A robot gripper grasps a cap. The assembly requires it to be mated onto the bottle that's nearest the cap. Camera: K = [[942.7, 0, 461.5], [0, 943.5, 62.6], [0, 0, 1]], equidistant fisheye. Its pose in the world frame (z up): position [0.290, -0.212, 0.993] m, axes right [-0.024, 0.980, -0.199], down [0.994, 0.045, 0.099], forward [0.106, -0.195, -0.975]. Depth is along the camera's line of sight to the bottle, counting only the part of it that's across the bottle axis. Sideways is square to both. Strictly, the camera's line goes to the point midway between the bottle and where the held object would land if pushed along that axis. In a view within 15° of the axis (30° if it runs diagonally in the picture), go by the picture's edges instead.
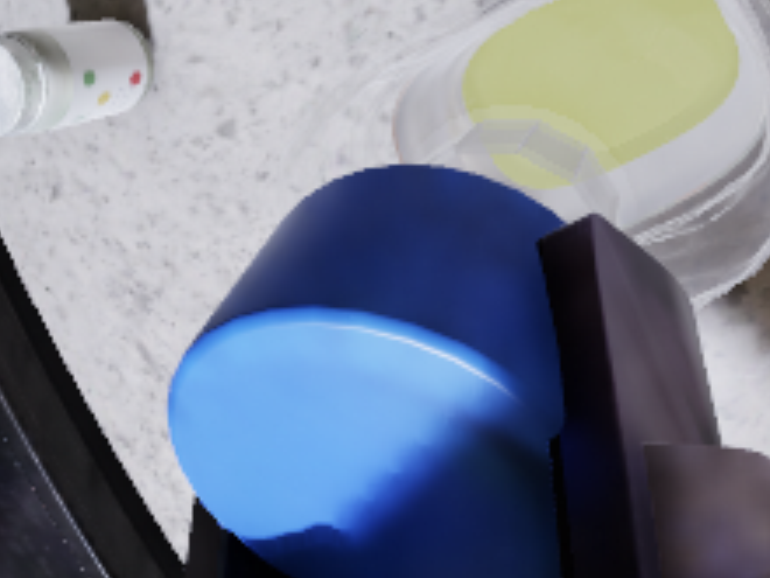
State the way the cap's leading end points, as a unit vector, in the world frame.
[-0.29, 0.02, -0.96]
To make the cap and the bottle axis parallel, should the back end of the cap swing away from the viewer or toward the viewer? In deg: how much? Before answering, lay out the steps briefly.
Leading end at x=439, y=322
20 mm back along its center line: x=390, y=446
If it were straight, that would be at x=392, y=398
The difference has a component of 47.2 px away from the viewer
At about 8.84 px/mm, that's 47.2 / 8.84 = 5.3 mm
Its back end leans asin(5.3 / 20) = 15° that way, so its leading end points toward the viewer
So: toward, 15°
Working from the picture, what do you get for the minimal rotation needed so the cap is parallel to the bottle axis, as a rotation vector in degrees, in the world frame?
[-1, -17, 0]
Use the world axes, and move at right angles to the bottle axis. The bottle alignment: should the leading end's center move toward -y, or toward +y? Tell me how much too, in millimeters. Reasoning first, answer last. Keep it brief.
Move to the right ≈ 2.0 mm, along [0.45, 0.89, 0.00]
Move away from the viewer ≈ 2.6 mm, along [0.89, -0.45, 0.00]
y: 2.0 × 0.89 + 2.6 × -0.45 = 0.6 mm
So: +y, 0.6 mm
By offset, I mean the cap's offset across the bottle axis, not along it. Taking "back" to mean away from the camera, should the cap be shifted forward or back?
back
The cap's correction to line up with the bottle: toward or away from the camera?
Away
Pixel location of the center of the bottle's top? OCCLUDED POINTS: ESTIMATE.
x=492, y=265
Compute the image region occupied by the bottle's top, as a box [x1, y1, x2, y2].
[371, 144, 615, 377]
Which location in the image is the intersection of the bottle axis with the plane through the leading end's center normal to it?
x=445, y=349
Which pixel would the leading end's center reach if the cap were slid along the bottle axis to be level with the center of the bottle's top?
x=488, y=243
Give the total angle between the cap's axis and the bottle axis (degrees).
17°
